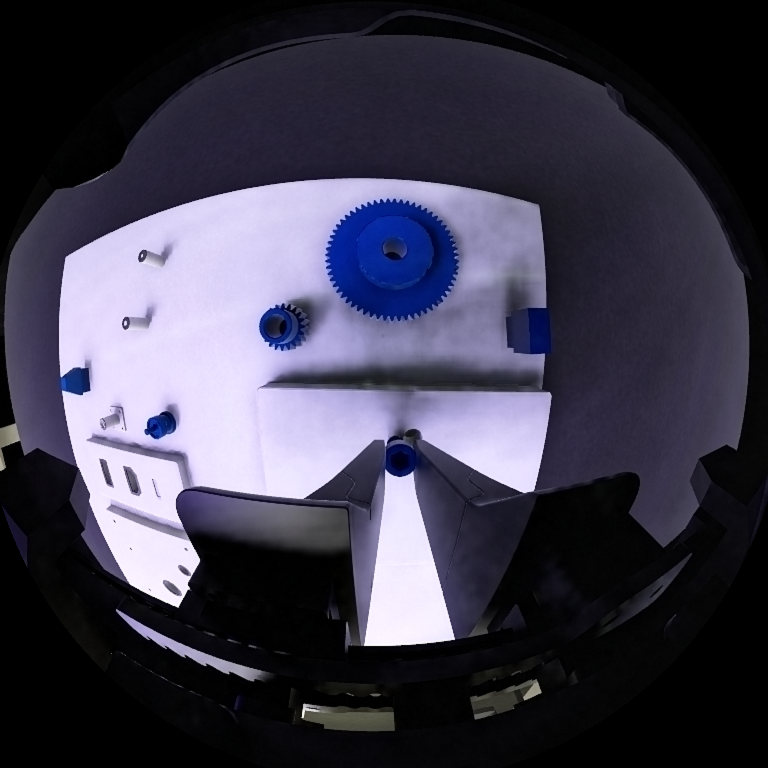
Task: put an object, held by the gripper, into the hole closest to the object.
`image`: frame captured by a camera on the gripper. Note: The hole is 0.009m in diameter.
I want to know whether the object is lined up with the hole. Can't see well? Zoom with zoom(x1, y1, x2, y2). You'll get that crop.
zoom(340, 400, 440, 500)
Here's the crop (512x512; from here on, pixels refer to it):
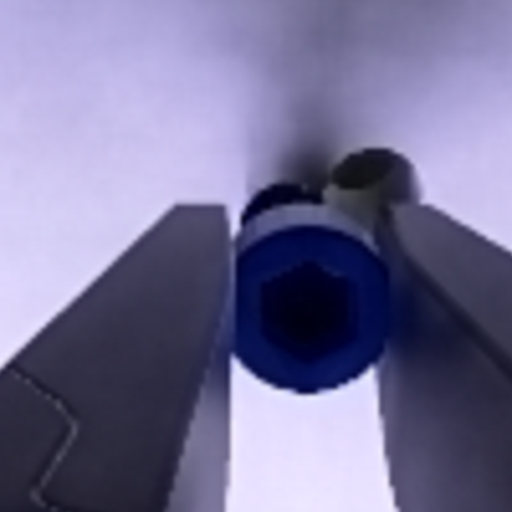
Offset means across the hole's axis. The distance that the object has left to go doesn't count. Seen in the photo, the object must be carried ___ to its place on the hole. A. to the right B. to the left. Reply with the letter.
A
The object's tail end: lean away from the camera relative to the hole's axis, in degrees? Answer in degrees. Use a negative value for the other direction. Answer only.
-9
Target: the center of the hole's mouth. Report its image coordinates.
[374, 194]
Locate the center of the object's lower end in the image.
[285, 226]
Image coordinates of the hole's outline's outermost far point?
[387, 238]
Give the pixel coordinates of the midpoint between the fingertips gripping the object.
[283, 268]
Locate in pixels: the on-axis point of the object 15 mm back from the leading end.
[295, 266]
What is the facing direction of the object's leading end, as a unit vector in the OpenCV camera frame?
[-0.01, 0.00, 1.00]
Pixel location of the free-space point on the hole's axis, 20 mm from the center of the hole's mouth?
[409, 280]
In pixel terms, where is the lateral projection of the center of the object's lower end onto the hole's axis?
[376, 201]
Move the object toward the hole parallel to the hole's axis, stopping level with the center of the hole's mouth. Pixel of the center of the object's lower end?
[283, 219]
